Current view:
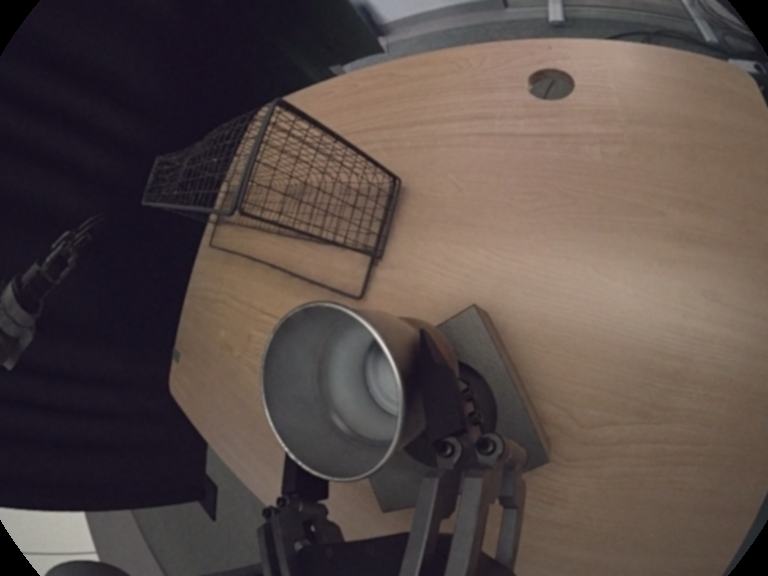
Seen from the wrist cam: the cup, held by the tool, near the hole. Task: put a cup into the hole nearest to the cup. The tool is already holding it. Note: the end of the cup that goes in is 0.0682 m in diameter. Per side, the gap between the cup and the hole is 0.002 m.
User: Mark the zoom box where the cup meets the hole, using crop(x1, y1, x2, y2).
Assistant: crop(220, 210, 550, 540)
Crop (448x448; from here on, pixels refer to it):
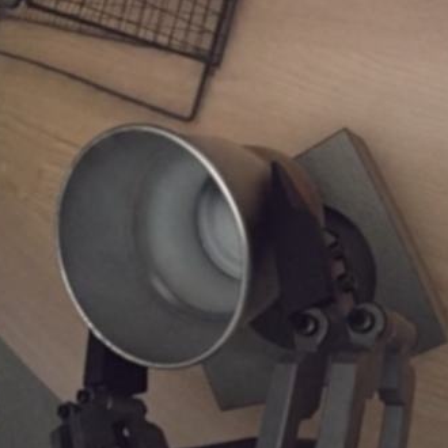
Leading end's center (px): (253, 218)
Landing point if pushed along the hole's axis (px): (260, 218)
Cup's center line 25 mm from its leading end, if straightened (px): (226, 218)
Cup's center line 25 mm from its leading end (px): (227, 226)

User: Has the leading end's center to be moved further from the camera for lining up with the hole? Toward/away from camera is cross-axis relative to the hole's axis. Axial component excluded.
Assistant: No

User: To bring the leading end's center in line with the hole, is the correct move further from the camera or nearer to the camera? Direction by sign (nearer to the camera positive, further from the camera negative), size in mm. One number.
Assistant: 13.8
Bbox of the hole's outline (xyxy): [231, 200, 375, 351]
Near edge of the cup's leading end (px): (322, 201)
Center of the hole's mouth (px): (298, 277)
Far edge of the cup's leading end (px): (194, 230)
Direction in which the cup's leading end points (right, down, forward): [0.49, 0.10, 0.86]

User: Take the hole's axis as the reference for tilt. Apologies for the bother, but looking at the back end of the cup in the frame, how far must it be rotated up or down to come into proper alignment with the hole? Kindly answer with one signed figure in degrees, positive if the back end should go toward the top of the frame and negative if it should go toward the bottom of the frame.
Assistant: +7°

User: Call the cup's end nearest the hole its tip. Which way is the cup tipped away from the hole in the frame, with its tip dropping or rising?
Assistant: rising
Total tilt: 7°
